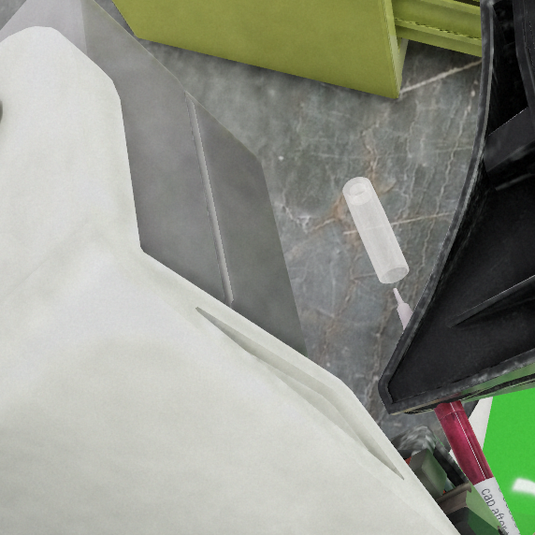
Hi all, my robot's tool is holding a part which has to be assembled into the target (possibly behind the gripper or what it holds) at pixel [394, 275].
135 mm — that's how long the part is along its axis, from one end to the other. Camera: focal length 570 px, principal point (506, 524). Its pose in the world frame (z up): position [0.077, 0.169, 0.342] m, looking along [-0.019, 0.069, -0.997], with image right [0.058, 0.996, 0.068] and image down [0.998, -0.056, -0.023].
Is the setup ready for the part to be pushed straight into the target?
Yes. It's lined up and straight, so push it straight in.

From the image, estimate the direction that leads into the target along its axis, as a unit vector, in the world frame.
[-0.94, -0.34, 0.00]

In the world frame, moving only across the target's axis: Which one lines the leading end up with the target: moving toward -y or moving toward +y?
+y

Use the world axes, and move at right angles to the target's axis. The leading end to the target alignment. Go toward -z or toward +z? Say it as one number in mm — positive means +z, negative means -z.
+1.1

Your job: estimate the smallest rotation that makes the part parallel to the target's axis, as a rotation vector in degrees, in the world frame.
[0, 1, -1]

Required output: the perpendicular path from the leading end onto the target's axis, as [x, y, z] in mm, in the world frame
[-0.6, 1.7, 1.1]
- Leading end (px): (394, 289)
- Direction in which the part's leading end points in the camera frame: [-0.41, -0.91, 0.02]
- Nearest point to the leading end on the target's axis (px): (399, 285)
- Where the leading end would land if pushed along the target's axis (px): (390, 278)
